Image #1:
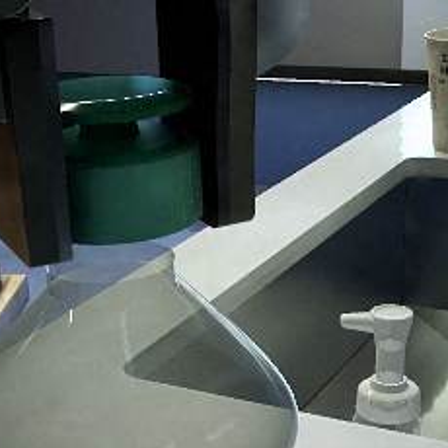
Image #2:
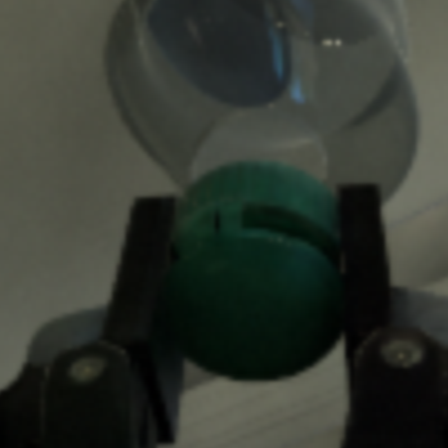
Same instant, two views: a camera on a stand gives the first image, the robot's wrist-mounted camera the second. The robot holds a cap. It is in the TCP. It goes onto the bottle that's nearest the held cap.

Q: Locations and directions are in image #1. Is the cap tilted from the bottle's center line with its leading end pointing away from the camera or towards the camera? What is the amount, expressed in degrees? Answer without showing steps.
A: away, 1°
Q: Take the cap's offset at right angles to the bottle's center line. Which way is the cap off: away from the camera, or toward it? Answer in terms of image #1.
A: toward
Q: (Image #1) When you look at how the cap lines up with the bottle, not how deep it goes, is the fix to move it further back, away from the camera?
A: Yes
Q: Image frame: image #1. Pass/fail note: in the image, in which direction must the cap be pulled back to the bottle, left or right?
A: Left
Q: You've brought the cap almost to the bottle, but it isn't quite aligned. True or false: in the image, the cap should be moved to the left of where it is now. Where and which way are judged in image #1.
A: True
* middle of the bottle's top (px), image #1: [112, 282]
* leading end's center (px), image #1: [116, 216]
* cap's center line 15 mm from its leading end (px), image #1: [108, 128]
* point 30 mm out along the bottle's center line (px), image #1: [96, 115]
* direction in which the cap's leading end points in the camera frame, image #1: [0.05, 0.89, 0.45]
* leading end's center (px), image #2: [258, 236]
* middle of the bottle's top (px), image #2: [259, 166]
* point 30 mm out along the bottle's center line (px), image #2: [253, 265]
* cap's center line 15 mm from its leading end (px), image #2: [255, 291]
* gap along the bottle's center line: 13.7 mm
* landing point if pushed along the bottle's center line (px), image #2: [261, 193]
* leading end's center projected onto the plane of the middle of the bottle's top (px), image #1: [123, 291]
